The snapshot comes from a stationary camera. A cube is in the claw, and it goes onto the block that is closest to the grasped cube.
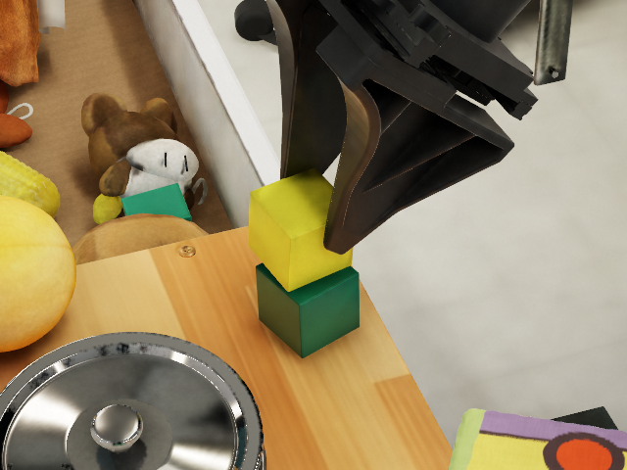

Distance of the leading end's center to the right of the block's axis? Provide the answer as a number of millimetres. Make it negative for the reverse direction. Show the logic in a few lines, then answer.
Leading end at (299, 255), block at (306, 269)
Gap along the axis ≈ 2.0 mm
Pushed straight on, it lands at (299, 259)
Its miss has a component of 6.7 px to the left
Scale that way ≈ 2.59 px/mm
Offset = 6.7 / 2.59 = 2.6 mm
Answer: -2.6
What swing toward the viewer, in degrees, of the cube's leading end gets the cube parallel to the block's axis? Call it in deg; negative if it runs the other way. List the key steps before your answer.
Leading end at (299, 255)
20 mm back along its center line: (302, 218)
If it were straight, that would be at (298, 216)
The difference has a component of 1.9 px toward the viewer
At about 1.7 px/mm, that's 1.9 / 1.7 = 1.1 mm
Its top leans asin(1.1 / 20) = 3° that way, so its leading end points away from the viewer
Answer: 3
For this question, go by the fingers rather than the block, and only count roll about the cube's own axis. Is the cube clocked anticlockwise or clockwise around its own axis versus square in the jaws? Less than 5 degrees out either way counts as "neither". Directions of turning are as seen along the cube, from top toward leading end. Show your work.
Across its leading end, its midline runs from (267, 269) to (331, 242)
Square in the fingers, that would run from (266, 268) to (332, 243)
So it's rolled about 1° anticlockwise
Answer: neither
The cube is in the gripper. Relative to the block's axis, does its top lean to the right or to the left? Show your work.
Leading end at (299, 255)
20 mm back along its center line: (302, 218)
If it were straight, that would be at (298, 216)
The difference has a component of 3.7 px to the right
At about 2.64 px/mm, that's 3.7 / 2.64 = 1.4 mm
Its top leans asin(1.4 / 20) = 4° that way, so its leading end points to the left
Answer: right
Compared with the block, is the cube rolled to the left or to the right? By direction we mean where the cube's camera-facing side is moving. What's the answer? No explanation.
left
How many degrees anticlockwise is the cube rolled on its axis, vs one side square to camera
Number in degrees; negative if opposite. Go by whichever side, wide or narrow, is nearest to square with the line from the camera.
35
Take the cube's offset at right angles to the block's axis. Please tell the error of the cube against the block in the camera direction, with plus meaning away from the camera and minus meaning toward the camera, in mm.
+5.6 mm
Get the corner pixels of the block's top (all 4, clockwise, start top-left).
(253, 264), (314, 234), (360, 273), (299, 305)
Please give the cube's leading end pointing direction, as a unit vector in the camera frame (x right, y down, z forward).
[-0.05, 0.72, 0.69]
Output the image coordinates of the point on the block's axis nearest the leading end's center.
(306, 265)
